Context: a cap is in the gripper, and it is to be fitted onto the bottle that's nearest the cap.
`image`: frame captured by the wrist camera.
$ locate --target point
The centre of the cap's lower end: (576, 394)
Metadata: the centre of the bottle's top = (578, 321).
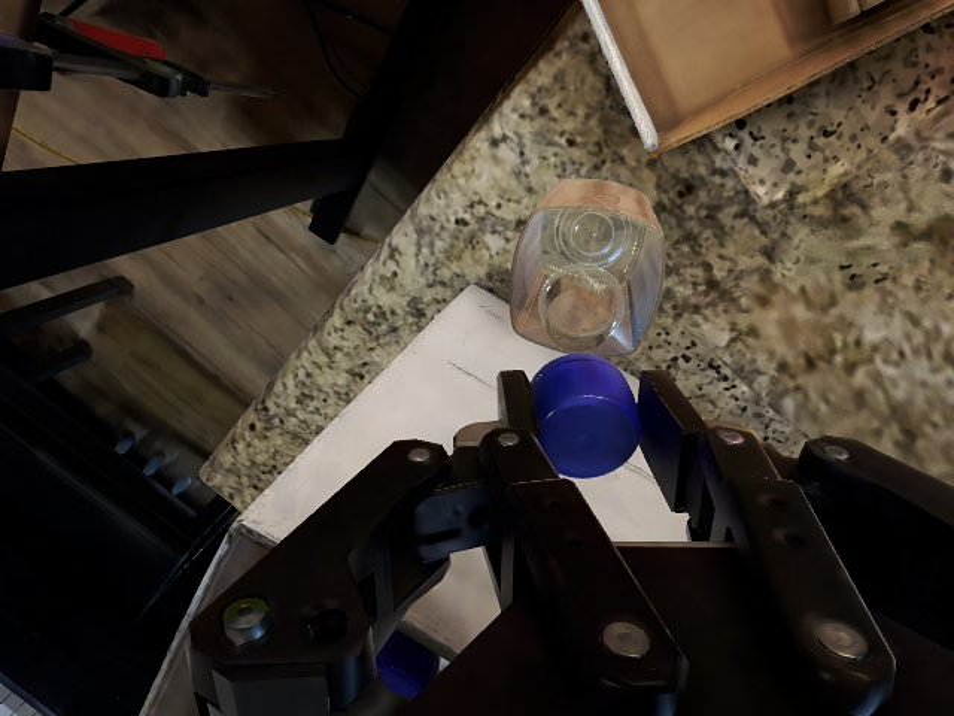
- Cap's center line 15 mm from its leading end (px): (583, 425)
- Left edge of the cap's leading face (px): (525, 393)
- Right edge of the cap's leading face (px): (626, 396)
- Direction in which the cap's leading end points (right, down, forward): [0.00, -0.52, 0.86]
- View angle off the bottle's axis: 18°
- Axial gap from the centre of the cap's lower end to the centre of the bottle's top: 37.0 mm
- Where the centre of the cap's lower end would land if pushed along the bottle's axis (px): (581, 350)
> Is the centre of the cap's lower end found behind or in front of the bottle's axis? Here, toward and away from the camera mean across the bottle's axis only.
Behind
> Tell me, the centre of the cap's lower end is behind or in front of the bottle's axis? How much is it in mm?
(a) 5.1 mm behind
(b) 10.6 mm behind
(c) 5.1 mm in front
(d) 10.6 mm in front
b
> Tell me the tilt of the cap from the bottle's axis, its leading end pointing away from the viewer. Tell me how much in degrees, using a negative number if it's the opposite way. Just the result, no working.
-9
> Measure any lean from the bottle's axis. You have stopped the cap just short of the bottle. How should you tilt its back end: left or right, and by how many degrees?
Left, 12°
